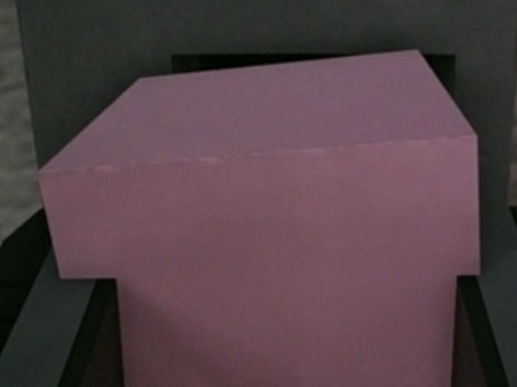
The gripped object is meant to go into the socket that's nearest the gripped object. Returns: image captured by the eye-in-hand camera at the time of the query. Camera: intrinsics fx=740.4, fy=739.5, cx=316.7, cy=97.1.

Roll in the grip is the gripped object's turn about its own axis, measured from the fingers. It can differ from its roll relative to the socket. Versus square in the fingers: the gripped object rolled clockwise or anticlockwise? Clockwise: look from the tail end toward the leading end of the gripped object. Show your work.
Across its leading end, its midline runs from (162,209) to (430,181)
Square in the fingers, that would run from (160,196) to (430,195)
So it's rolled about 6° anticlockwise
Answer: Anticlockwise
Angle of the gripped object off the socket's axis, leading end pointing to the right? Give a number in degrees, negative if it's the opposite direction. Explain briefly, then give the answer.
Leading end at (296,195)
30 mm back along its center line: (291,323)
If it were straight, that would be at (285,333)
The difference has a component of 4.9 px to the right
At about 11.0 px/mm, that's 4.9 / 11.0 = 0.4 mm
Its tail end leans asin(0.4 / 30) = 1° that way, so its leading end points to the left
Answer: -1
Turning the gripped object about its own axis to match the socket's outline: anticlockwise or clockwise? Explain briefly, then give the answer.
Across its leading end, its midline runs from (162,209) to (430,181)
Matched to the socket, that would run from (161,198) to (431,193)
So it's rolled about 5° anticlockwise
Answer: Clockwise
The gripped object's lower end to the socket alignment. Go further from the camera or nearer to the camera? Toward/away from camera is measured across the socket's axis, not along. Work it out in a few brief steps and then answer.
Leading end at (296,195), socket at (317,187)
Gap along the axis ≈ 4.5 mm
Pushed straight in, it lands at (297,181)
Its miss has a component of 4.4 px nearer to the camera
Scale that way ≈ 6.78 px/mm
Offset = 4.4 / 6.78 = 0.6 mm
Answer: Further
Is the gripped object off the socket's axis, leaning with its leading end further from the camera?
Yes
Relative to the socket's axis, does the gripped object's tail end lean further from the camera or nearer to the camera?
Nearer
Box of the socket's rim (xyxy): [170, 50, 459, 309]
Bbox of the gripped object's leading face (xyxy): [139, 47, 439, 329]
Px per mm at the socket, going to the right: 7.4
